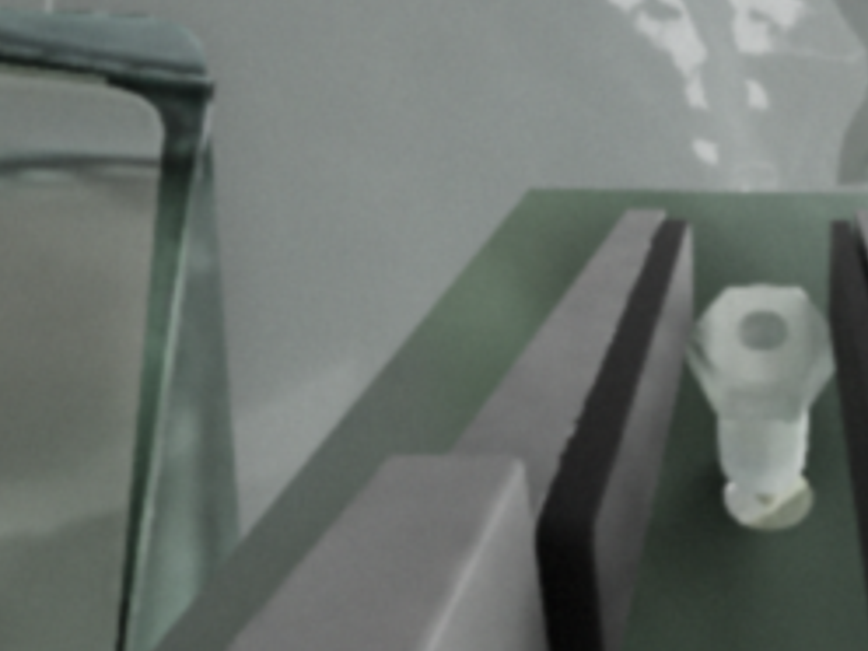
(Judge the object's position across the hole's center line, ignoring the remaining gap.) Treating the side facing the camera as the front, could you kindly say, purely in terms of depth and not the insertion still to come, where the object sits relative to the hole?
Behind it
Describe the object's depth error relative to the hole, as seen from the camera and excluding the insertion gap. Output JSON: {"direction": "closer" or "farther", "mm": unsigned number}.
{"direction": "farther", "mm": 3.7}
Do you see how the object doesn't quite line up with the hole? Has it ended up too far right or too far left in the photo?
It's ended up too far left.
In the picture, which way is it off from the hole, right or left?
left
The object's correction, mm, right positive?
0.8 mm
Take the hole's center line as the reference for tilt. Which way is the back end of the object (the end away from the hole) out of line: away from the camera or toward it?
Toward it
